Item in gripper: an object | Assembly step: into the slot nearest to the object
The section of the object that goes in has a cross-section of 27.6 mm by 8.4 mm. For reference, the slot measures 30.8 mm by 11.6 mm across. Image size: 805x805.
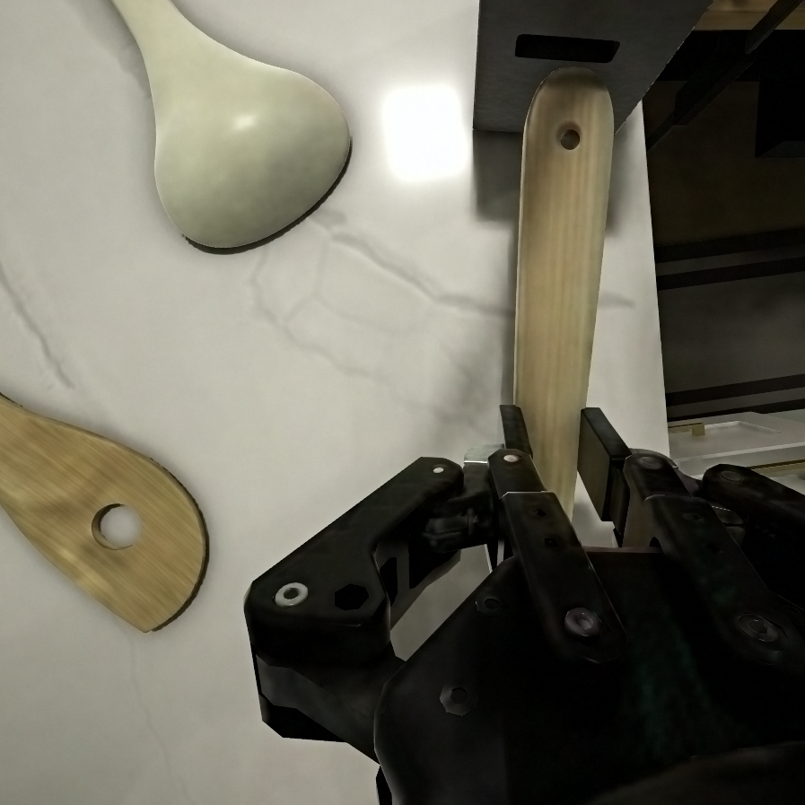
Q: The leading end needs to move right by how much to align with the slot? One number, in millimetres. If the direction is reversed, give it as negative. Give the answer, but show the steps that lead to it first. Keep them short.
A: Leading end at (573, 71), slot at (565, 49)
Gap along the axis ≈ 5.3 mm
Pushed straight in, it lands at (574, 53)
Its miss has a component of 9.2 px right
Scale that way ≈ 3.33 px/mm
Offset = 9.2 / 3.33 = 2.8 mm
So: -2.8
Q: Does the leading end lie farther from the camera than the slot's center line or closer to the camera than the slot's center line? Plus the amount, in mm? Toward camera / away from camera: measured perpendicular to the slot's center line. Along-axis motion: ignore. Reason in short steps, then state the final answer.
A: Leading end at (573, 71), slot at (565, 49)
Gap along the axis ≈ 5.3 mm
Pushed straight in, it lands at (574, 53)
Its miss has a component of 4.1 px farther from the camera
Scale that way ≈ 2.01 px/mm
Offset = 4.1 / 2.01 = 2.0 mm
So: Farther, 2.0 mm
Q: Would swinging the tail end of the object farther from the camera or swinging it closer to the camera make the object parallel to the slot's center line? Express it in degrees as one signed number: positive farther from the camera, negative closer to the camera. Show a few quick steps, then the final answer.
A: Leading end at (573, 71)
50 mm back along its center line: (558, 238)
If it were straight, that would be at (558, 236)
The difference has a component of 2.5 px farther from the camera
At about 0.72 px/mm, that's 2.5 / 0.72 = 3.5 mm
Its tail end leans asin(3.5 / 50) = 4° that way, so its leading end points closer to the camera
So: -4
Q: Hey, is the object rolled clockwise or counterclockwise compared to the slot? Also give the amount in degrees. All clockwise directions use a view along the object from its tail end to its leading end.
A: Clockwise, 1°
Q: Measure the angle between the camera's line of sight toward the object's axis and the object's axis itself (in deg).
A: 66°
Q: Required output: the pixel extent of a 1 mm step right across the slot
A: 3.3
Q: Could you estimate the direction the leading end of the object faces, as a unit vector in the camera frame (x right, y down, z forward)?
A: [0.05, -0.98, -0.17]
